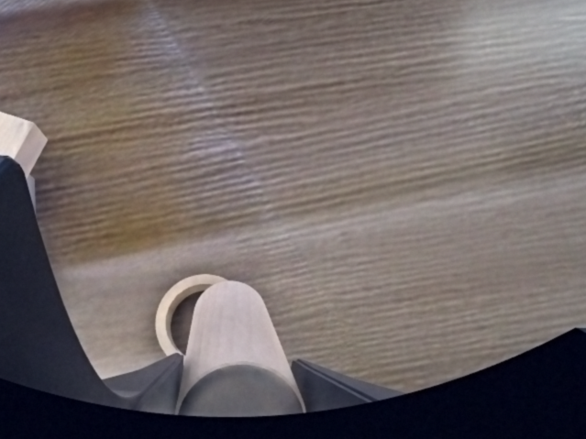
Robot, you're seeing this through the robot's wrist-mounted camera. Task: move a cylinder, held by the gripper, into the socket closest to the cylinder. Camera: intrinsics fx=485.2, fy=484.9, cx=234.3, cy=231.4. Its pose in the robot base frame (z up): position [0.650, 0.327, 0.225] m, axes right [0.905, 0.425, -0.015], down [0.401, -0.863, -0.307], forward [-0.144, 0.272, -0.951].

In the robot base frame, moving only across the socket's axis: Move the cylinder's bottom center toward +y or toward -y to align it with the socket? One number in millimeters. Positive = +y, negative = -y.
-5.5
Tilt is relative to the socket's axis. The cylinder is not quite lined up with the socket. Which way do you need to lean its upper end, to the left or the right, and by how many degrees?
To the left, 3°
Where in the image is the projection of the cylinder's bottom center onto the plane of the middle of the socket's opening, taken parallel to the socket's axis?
(230, 319)
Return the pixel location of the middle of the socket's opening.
(203, 321)
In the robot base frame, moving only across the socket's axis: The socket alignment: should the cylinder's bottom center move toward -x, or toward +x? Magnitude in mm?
10.2 mm -x
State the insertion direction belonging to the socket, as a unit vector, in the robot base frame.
[0.00, 0.00, -1.00]
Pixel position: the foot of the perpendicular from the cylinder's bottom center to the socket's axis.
(202, 318)
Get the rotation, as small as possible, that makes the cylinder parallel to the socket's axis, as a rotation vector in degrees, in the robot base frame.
[-20, -13, 0]
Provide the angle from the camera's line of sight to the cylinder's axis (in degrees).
16
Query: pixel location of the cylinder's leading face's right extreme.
(266, 316)
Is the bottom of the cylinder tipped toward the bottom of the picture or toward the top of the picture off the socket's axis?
up
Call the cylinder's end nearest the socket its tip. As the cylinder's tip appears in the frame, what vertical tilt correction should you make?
Tip tilted down
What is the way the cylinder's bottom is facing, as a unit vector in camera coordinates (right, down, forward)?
[-0.03, -0.10, 0.99]
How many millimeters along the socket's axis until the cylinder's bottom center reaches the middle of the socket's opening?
Can't tell exactly when looking along the axis: roughly 0 to 13 mm. A look from the side would settle it.
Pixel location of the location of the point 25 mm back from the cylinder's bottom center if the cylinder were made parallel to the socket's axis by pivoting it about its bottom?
(228, 307)
